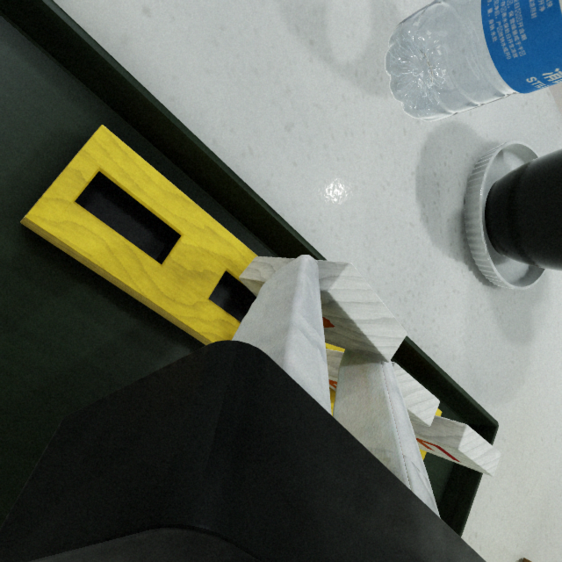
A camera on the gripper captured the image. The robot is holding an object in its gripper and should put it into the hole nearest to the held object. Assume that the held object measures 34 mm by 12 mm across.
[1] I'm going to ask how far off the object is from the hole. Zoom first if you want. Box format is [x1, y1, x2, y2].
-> [130, 190, 400, 460]
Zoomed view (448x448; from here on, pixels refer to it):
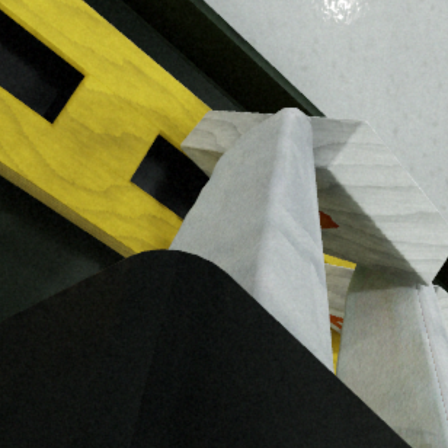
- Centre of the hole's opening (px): x=199, y=197
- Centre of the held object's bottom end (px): x=238, y=174
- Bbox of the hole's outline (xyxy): [129, 131, 261, 258]
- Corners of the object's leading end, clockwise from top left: x=209, y=107, x=293, y=199, x=266, y=236, x=177, y=146
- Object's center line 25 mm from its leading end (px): x=298, y=186
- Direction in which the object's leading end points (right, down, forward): [-0.53, -0.08, 0.85]
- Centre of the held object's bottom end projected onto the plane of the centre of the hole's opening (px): x=218, y=173
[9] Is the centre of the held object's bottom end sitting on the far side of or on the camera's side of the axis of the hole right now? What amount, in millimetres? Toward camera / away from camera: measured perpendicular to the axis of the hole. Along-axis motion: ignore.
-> 5.0 mm to the far side
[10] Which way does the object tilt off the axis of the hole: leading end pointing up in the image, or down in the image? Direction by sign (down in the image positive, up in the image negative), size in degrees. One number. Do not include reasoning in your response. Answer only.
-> -4
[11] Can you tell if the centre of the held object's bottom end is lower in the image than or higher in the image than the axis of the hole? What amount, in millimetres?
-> 6.4 mm higher
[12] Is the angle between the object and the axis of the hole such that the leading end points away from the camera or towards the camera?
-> Away
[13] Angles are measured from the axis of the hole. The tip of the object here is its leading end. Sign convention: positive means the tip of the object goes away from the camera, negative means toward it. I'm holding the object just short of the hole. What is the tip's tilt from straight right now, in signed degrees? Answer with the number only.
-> 3
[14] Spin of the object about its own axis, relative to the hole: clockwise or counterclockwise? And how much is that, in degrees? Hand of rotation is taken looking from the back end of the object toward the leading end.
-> 7 degrees clockwise
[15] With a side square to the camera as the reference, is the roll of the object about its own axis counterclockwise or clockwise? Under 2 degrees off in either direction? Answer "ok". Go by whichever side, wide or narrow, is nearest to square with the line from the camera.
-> Clockwise
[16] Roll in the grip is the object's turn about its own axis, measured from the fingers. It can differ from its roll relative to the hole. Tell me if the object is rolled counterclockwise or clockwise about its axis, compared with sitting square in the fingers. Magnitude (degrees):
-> 0 degrees
